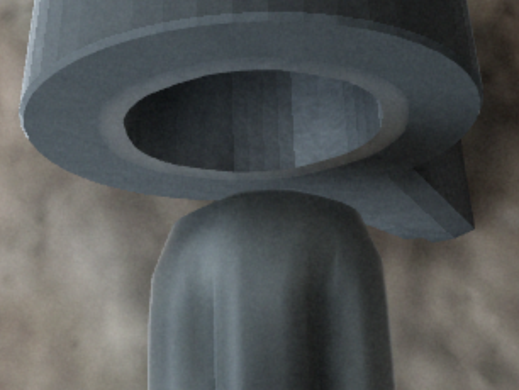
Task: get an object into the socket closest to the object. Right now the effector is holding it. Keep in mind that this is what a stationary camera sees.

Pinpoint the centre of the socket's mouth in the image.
(254, 125)

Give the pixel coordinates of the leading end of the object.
(265, 206)

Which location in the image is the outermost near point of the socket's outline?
(253, 69)

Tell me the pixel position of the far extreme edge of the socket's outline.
(256, 171)

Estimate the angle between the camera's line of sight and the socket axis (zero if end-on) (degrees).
69

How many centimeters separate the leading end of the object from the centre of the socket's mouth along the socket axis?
0.7 cm

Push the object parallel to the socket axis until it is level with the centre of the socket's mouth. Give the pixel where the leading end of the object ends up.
(263, 135)

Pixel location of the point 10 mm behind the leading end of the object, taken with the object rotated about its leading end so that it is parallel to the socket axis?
(268, 326)

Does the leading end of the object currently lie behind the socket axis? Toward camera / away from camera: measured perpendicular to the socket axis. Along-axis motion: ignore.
yes

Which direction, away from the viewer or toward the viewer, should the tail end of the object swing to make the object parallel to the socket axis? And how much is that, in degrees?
1° away

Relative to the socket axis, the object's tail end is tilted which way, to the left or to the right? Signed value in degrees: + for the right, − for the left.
1

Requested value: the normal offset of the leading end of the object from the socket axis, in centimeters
0.3
